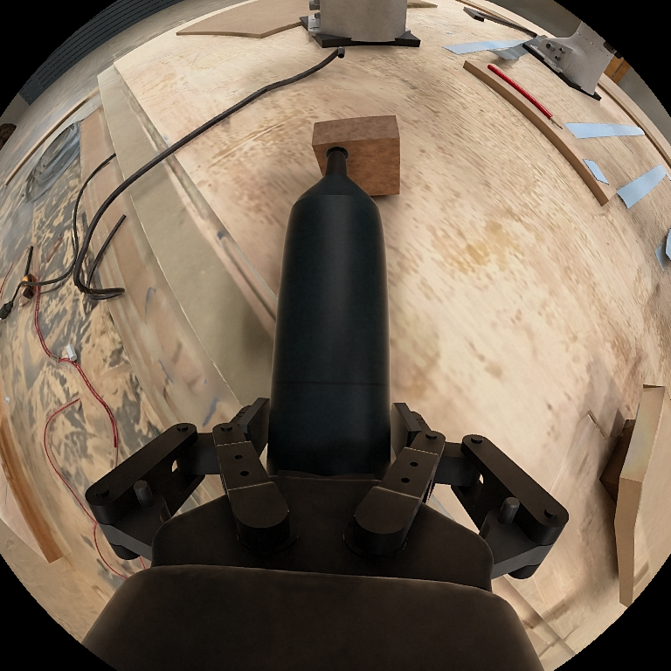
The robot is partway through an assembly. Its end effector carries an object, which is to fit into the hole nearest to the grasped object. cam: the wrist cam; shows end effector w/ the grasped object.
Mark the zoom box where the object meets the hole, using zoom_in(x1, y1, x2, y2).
zoom_in(300, 130, 400, 230)
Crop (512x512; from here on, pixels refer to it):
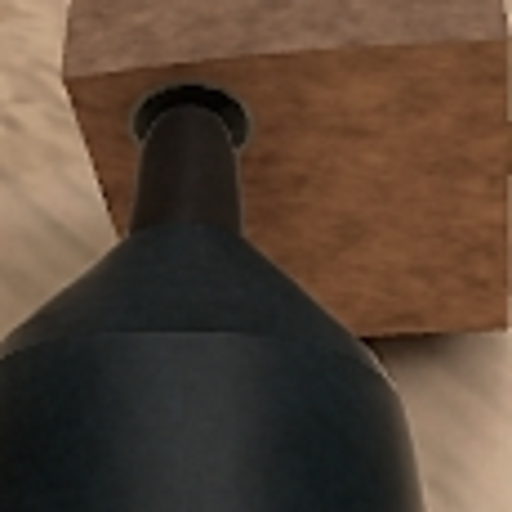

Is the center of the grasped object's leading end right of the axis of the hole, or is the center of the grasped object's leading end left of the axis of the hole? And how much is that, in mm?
0.3 mm left

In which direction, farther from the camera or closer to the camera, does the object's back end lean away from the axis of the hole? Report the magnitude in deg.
4° closer

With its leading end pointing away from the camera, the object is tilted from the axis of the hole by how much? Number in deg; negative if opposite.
4

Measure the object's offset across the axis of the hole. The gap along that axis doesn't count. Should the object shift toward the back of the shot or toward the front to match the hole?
Toward the back

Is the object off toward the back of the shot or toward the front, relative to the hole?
Toward the front
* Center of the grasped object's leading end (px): [189, 133]
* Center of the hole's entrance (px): [191, 125]
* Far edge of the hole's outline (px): [190, 164]
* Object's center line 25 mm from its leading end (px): [185, 262]
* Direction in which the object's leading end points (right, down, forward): [0.02, -0.97, 0.24]
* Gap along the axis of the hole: 3.4 mm
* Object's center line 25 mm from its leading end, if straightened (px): [184, 271]
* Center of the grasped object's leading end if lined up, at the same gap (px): [190, 142]
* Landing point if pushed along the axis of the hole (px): [189, 116]
